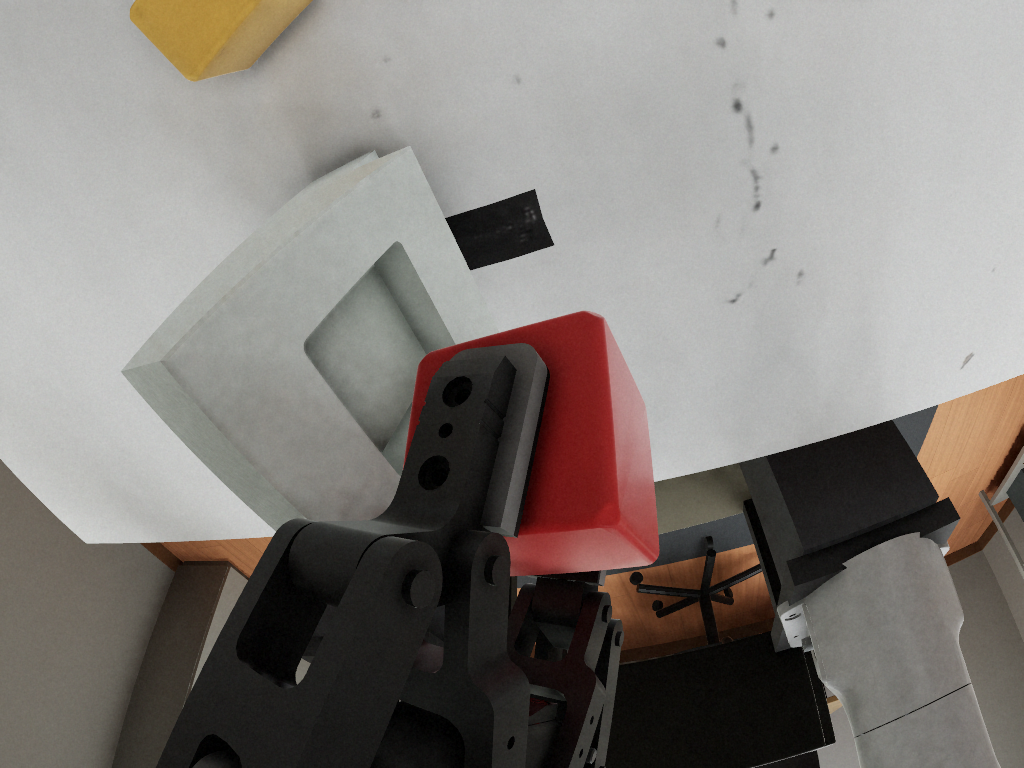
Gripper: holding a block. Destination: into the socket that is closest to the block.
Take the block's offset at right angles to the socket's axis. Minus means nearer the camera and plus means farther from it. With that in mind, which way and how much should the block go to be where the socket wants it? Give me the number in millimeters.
+4 mm

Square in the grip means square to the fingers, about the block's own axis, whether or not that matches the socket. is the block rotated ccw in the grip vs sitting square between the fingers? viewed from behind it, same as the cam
yes

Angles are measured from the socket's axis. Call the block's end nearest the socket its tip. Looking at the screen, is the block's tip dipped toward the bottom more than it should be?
Yes

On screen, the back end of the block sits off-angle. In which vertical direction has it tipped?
Up

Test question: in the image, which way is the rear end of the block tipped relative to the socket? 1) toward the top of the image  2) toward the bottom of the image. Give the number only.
1

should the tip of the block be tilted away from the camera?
yes

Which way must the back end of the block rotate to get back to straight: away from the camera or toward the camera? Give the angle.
Toward the camera, 4°

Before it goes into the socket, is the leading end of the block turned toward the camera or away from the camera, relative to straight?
toward

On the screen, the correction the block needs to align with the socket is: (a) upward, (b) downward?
(a) upward

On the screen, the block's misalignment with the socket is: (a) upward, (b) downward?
(b) downward

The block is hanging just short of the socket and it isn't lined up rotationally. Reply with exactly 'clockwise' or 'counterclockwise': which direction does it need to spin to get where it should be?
clockwise

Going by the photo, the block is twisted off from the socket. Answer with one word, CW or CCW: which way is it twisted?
CCW
